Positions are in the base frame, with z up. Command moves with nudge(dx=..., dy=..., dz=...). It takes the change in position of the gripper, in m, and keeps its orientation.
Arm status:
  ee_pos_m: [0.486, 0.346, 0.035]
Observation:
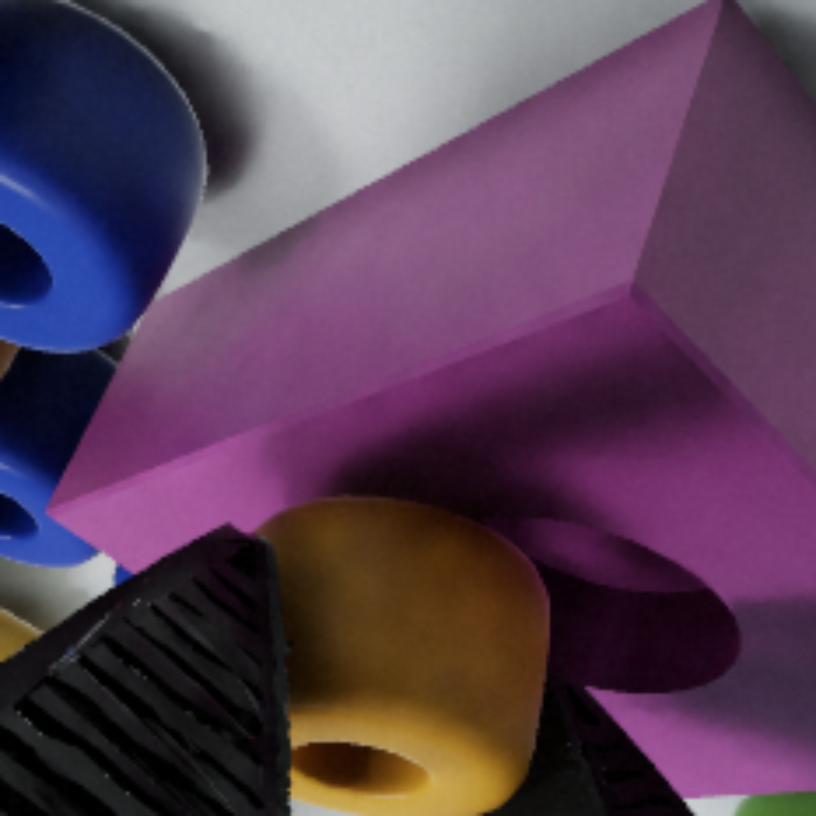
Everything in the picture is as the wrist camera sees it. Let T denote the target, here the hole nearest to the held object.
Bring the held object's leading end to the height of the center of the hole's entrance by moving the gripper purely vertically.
nudge(dx=0.000, dy=0.000, dz=-0.002)
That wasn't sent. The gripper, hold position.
nudge(dx=0.000, dy=0.000, dz=0.000)
